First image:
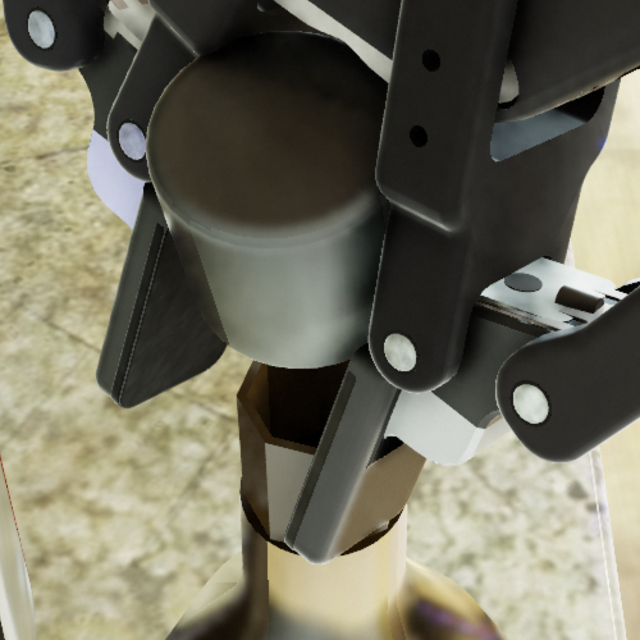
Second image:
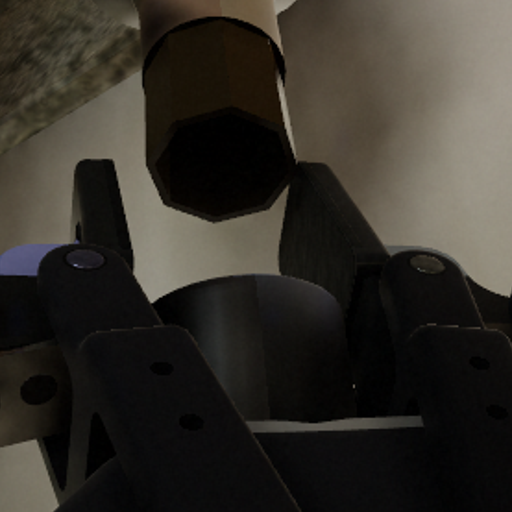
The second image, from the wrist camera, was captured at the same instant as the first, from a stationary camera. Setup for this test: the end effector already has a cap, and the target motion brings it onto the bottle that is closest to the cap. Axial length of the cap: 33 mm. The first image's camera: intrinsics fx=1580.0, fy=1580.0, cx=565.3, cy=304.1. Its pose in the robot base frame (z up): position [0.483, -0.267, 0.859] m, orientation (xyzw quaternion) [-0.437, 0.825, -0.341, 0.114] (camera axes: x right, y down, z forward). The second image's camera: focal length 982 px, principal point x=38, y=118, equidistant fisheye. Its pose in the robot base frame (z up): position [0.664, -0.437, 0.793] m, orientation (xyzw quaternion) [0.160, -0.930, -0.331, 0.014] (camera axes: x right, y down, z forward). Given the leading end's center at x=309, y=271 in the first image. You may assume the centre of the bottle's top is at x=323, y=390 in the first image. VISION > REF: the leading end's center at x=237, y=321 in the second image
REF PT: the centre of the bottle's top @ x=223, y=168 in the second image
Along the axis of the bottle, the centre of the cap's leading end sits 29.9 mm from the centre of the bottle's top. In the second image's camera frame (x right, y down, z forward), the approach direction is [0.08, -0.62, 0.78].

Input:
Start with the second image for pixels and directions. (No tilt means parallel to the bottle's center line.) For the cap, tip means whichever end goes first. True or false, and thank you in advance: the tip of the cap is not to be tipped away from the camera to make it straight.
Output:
False

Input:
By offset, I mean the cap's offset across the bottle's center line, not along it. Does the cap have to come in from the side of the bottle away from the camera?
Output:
Yes

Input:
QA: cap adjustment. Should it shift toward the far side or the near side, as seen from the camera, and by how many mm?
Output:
Near side, 3.7 mm

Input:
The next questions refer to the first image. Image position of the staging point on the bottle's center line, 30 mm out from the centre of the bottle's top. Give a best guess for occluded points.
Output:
x=322, y=253

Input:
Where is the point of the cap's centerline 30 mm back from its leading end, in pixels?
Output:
x=280, y=142

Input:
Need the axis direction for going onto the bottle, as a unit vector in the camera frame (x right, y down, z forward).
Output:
[-0.11, 0.66, 0.74]

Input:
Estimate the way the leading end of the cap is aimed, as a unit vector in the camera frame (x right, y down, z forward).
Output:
[-0.03, 0.49, 0.87]

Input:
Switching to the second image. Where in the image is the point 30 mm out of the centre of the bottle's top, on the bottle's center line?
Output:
x=235, y=305

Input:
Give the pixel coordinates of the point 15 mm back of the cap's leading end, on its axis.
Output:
x=245, y=416

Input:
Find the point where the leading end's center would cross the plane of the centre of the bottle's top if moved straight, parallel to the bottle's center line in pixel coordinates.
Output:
x=225, y=184

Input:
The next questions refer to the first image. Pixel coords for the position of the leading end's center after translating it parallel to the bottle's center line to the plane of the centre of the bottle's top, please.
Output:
x=311, y=407

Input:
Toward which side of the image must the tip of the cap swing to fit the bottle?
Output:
Left

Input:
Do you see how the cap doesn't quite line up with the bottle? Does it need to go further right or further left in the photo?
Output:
It needs to go further right.
